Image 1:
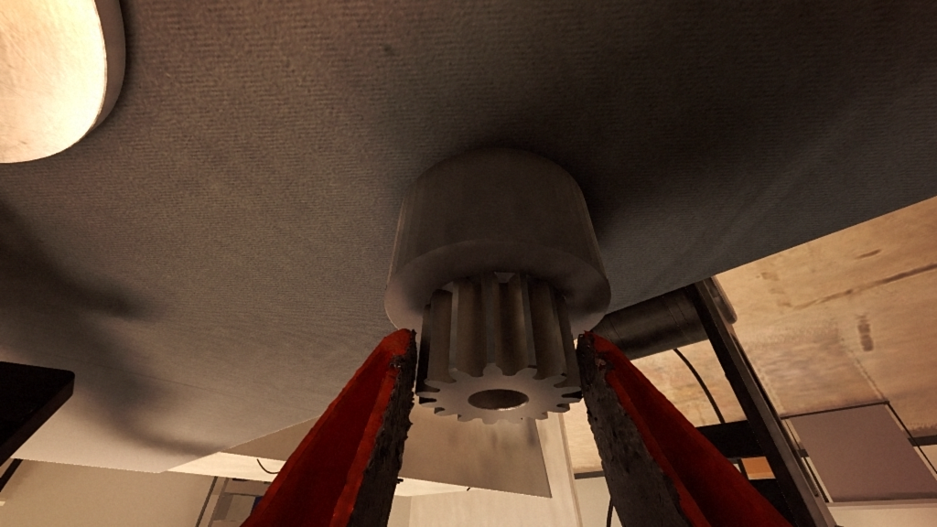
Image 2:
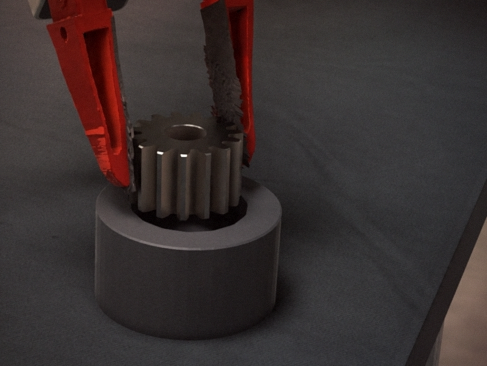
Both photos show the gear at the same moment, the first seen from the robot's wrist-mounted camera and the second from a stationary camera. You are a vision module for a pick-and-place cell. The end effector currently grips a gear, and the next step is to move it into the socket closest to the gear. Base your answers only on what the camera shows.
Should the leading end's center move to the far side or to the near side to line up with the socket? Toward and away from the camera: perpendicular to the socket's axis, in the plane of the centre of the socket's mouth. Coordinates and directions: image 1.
Far side

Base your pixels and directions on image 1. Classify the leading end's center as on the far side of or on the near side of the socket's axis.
Near side

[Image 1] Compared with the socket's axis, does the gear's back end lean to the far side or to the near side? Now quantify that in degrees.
2 degrees to the near side

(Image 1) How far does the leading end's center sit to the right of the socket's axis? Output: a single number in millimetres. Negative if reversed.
-0.3

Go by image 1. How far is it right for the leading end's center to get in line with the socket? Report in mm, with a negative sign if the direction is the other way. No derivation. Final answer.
+0.3

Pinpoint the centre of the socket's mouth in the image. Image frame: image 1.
(495, 314)

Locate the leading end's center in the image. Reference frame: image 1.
(494, 314)

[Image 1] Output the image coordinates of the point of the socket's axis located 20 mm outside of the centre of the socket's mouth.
(498, 376)

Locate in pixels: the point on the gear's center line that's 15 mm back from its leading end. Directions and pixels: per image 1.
(496, 361)

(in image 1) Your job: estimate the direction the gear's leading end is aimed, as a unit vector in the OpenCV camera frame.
[0.01, -0.76, 0.64]

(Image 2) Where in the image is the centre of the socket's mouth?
(189, 204)

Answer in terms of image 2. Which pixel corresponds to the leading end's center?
(183, 196)

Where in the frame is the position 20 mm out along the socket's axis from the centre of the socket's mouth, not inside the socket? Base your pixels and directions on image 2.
(191, 155)

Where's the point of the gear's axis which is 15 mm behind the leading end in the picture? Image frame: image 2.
(184, 159)

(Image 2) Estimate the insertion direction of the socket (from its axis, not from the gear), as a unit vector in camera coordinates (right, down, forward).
[-0.06, 0.90, 0.43]

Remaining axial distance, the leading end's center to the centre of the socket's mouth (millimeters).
2.0 mm

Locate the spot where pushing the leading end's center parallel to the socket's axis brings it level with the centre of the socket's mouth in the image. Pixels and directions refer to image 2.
(183, 201)

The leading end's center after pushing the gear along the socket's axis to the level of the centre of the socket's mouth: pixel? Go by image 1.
(494, 308)

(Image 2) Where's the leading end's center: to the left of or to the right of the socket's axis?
Left

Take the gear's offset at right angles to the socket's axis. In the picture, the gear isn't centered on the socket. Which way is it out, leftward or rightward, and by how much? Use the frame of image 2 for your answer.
Leftward, 2.1 mm

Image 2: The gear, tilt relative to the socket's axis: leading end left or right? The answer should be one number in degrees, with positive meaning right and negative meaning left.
+1
